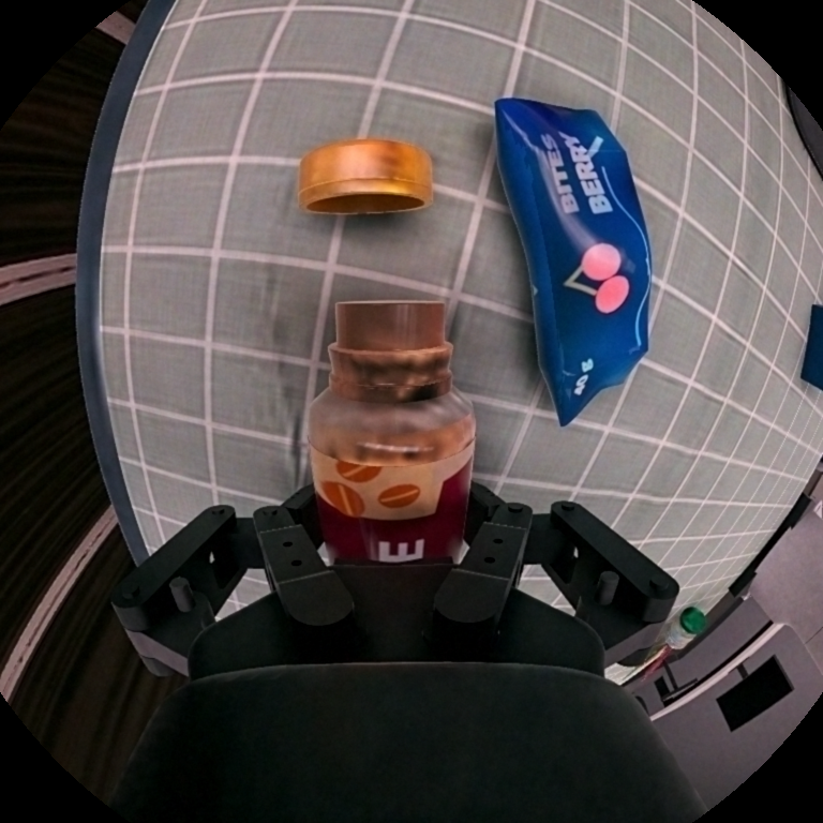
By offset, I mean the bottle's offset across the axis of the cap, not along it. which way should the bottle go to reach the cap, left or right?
left
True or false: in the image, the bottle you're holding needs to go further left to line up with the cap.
True
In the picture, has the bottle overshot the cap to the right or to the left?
It has overshot to the right.
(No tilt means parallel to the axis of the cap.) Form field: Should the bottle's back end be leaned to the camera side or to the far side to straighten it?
The back end should be leaned 5° to the far side.
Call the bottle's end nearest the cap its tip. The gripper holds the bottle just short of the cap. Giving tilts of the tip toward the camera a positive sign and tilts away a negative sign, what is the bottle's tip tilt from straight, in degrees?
-5°
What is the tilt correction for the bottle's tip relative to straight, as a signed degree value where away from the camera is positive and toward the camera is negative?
-5°
